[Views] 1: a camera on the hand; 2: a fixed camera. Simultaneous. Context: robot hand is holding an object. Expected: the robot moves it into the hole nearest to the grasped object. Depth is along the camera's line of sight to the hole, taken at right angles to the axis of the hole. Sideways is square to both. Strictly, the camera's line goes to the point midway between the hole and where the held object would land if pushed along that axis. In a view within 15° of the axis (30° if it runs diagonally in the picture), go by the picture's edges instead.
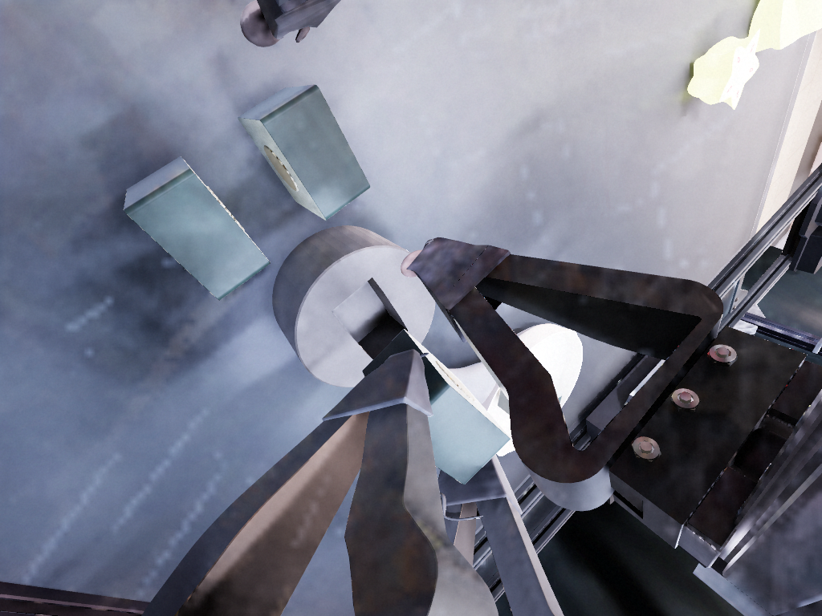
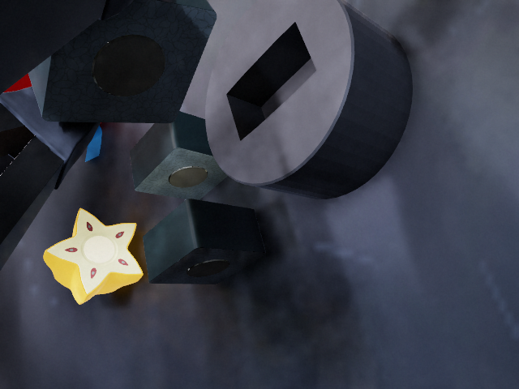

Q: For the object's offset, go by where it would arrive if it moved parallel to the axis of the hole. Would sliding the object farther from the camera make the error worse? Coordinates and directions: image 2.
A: No
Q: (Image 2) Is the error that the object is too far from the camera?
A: No
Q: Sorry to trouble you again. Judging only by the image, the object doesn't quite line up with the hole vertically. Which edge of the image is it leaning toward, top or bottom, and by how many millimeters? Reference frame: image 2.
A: Bottom, 1 mm
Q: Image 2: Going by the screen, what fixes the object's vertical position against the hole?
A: Bring it higher
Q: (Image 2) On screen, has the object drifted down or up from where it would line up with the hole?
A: Down
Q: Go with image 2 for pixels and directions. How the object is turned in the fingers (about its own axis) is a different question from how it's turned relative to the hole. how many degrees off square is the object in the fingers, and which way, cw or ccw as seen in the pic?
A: 8° ccw
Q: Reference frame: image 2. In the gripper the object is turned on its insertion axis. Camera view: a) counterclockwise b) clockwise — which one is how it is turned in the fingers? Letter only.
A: a
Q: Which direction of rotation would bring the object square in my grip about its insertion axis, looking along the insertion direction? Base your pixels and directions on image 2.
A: Clockwise
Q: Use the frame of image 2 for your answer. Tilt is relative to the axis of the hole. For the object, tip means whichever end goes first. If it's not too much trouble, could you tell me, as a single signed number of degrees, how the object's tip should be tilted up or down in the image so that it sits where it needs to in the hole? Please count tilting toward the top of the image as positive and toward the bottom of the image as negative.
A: -14°
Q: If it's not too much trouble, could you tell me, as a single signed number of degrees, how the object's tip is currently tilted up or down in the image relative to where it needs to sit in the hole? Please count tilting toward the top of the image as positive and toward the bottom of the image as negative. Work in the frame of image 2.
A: +14°
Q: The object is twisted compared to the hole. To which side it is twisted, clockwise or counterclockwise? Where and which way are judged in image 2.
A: Counterclockwise
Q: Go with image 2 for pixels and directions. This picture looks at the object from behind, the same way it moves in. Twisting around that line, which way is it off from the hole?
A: Counterclockwise.
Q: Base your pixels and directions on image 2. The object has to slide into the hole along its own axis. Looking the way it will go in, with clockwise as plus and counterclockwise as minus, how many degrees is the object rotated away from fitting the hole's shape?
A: -10°
